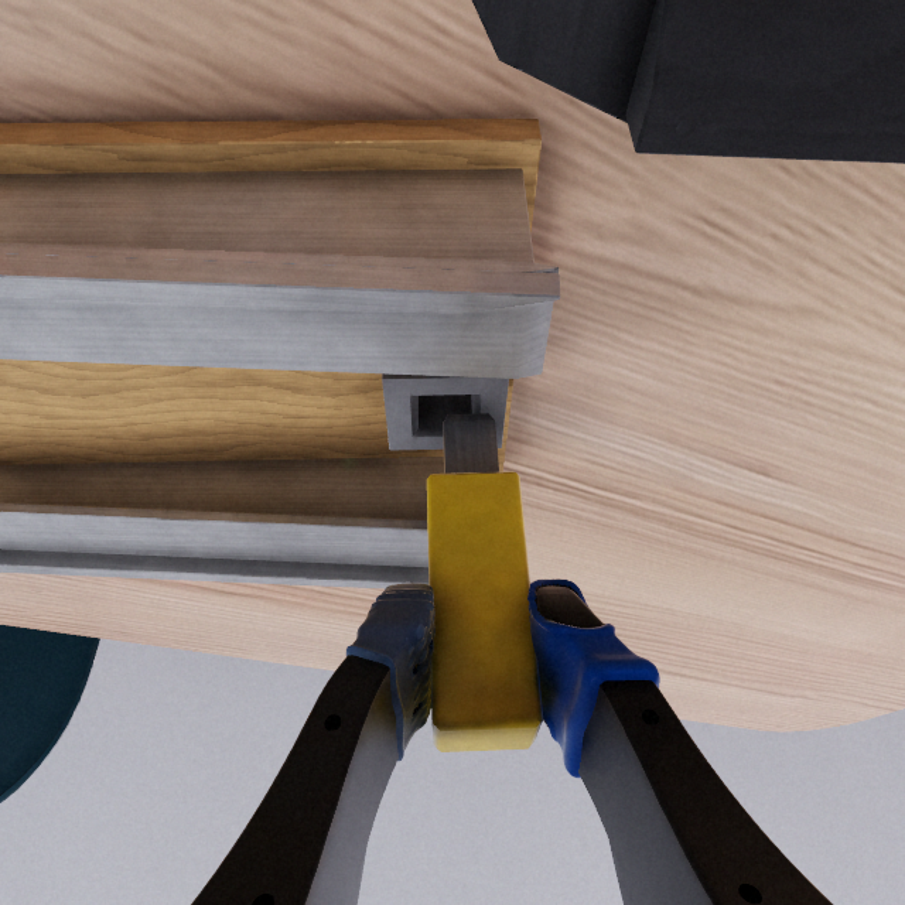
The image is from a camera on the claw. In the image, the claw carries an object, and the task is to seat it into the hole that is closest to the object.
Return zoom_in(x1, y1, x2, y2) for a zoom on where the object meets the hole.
zoom_in(320, 360, 580, 620)
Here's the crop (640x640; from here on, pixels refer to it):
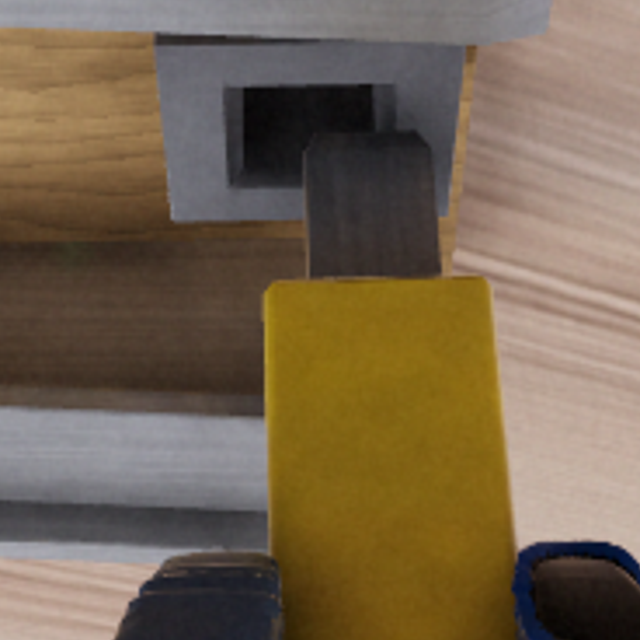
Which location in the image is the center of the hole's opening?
(310, 138)
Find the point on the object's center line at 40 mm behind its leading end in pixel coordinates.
(387, 546)
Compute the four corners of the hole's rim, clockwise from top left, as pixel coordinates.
(228, 90), (392, 87), (386, 182), (233, 185)
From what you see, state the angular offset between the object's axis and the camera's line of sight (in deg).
55°
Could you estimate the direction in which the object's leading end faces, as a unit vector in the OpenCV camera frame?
[-0.04, -0.84, 0.54]
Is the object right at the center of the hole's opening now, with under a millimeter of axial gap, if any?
Yes
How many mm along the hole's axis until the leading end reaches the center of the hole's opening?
0 mm
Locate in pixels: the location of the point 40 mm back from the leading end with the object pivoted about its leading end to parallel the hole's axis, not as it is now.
(383, 543)
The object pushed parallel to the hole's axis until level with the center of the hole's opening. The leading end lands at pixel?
(365, 157)
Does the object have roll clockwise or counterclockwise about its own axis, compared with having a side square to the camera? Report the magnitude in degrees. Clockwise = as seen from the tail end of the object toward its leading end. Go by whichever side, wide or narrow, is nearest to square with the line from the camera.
Clockwise, 3°
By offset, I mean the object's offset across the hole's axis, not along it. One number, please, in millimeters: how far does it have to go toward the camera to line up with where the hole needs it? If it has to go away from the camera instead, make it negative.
+3 mm
